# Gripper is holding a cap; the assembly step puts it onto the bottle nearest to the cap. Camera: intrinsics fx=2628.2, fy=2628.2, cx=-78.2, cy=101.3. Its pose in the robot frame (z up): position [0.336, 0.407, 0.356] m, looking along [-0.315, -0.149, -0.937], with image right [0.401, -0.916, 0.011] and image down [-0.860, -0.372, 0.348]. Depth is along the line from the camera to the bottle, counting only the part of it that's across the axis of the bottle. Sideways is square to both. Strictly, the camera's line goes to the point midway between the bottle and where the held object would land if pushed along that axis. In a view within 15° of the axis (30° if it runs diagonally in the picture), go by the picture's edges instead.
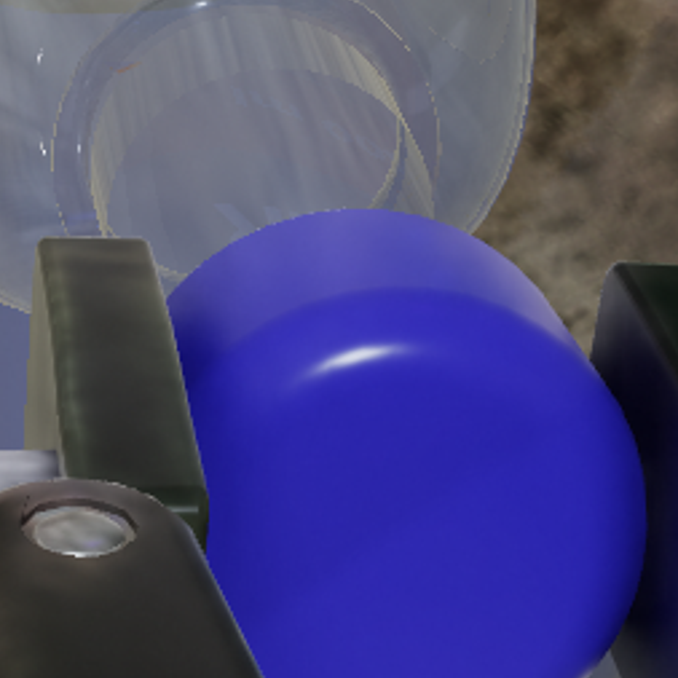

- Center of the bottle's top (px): (268, 225)
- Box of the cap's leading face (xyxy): [113, 206, 583, 646]
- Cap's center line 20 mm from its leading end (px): (404, 559)
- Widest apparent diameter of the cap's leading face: 472 px
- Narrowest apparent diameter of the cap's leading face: 434 px
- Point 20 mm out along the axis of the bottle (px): (307, 337)
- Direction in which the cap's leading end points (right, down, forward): [-0.01, -0.25, 0.97]
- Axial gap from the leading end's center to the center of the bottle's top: 31.0 mm
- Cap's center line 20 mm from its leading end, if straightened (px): (404, 590)
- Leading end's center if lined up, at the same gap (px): (332, 410)
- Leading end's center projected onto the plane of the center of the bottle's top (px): (282, 243)

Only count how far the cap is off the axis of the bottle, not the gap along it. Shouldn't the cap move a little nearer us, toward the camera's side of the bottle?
Yes

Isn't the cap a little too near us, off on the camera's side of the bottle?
No

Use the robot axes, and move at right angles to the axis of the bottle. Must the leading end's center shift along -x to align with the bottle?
No

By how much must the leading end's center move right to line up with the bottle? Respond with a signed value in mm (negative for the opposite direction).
-0.5

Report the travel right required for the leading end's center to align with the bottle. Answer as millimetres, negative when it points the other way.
-0.5

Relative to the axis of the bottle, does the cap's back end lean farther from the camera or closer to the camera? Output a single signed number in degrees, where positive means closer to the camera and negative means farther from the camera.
5.5

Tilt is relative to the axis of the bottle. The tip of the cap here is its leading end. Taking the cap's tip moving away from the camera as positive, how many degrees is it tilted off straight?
5.5°

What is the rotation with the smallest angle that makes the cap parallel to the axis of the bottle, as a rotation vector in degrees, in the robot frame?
[3, -5, 0]

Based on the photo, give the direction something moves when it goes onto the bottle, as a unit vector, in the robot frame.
[0.00, 0.00, -1.00]

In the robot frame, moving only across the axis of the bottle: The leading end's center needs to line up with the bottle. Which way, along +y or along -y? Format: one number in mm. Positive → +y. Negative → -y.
1.7
